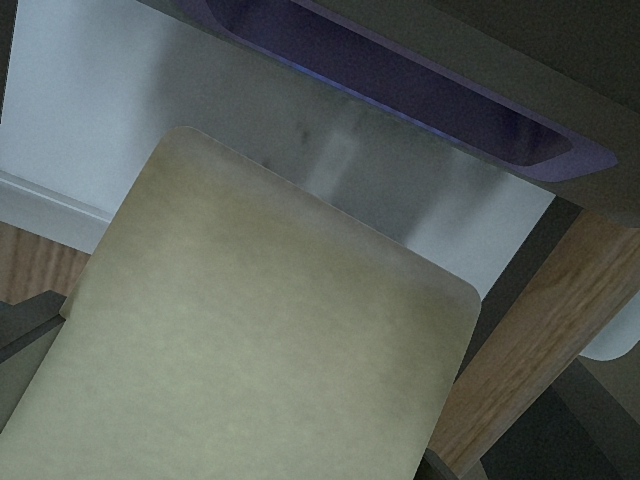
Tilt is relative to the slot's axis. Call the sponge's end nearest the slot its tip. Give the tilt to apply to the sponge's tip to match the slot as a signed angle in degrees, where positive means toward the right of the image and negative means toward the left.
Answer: -4°
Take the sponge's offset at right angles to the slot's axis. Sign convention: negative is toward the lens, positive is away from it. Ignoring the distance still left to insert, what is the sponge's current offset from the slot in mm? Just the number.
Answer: 5.9
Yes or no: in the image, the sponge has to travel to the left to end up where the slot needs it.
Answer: Yes
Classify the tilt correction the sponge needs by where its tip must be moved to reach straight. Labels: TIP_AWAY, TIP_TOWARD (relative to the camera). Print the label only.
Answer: TIP_TOWARD
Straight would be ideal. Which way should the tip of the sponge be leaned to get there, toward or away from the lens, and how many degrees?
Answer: Toward the lens, 10°
